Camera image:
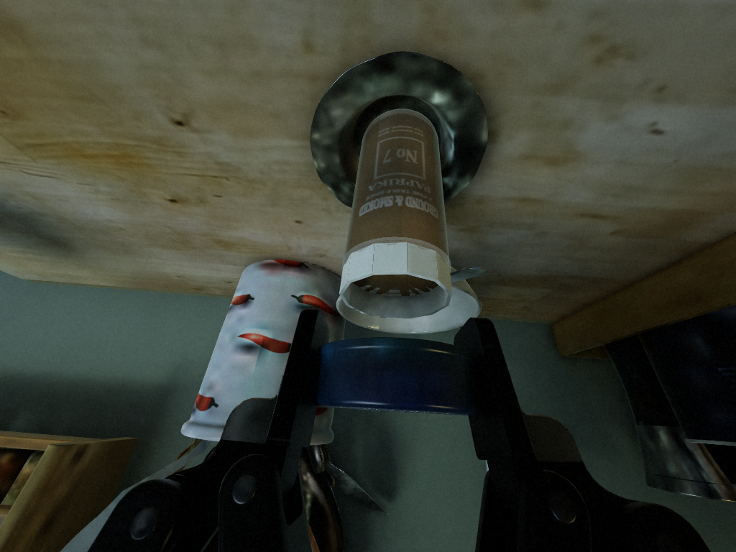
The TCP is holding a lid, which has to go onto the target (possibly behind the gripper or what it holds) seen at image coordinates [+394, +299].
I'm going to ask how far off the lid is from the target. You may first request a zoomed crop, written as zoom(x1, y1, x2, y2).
zoom(250, 220, 540, 510)
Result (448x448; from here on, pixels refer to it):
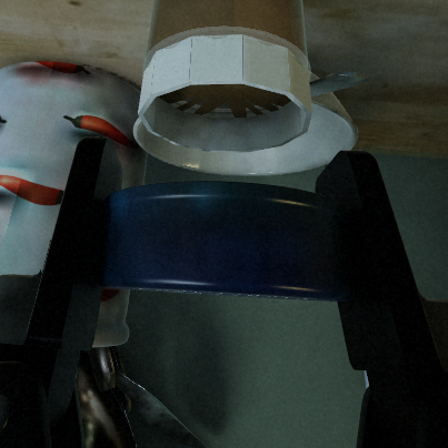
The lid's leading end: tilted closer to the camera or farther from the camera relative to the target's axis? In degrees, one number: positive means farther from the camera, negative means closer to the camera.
-1
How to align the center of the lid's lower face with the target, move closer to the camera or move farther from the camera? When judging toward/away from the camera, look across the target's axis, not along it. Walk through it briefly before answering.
Leading end at (220, 212), target at (223, 123)
Gap along the axis ≈ 24.5 mm
Pushed straight on, it lands at (223, 112)
Its miss has a component of 10.3 px closer to the camera
Scale that way ≈ 1.63 px/mm
Offset = 10.3 / 1.63 = 6.3 mm
So: farther
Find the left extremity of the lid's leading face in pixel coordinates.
(107, 207)
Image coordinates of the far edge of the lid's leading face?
(220, 230)
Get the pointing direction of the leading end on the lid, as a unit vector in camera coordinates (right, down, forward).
[0.05, -0.88, 0.48]
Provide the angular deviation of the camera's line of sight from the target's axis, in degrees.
66°
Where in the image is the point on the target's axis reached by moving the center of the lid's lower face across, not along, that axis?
(221, 217)
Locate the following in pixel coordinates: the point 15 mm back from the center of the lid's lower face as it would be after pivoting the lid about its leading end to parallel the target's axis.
(219, 287)
